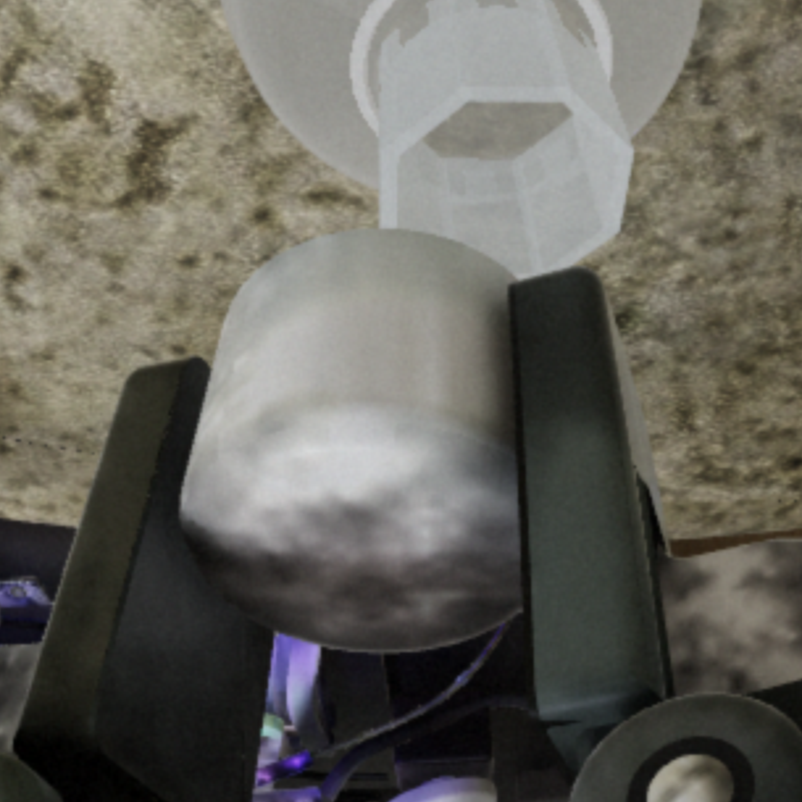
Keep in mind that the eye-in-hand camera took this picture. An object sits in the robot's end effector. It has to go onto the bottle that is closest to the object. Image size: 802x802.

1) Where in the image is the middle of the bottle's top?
(506, 194)
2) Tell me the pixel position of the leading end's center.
(384, 360)
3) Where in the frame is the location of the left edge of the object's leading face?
(224, 367)
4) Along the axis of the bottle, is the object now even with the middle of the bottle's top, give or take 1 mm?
No
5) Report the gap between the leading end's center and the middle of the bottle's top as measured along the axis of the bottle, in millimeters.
8.6
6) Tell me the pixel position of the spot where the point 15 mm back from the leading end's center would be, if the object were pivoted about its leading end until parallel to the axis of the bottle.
(388, 500)
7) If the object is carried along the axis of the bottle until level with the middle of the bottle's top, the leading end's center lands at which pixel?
(383, 293)
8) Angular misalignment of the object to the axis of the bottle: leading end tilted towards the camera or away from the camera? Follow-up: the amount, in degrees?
4 degrees away
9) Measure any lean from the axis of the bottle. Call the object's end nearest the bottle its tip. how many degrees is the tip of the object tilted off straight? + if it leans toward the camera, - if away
-4°
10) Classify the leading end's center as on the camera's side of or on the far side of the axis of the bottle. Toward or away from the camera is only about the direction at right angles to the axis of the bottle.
Far side
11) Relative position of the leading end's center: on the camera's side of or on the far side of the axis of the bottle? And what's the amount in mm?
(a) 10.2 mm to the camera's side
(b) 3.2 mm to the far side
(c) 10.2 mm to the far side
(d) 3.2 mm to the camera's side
c
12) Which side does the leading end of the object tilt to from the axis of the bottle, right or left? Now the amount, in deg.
3 degrees right
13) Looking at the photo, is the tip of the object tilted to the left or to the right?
To the right.
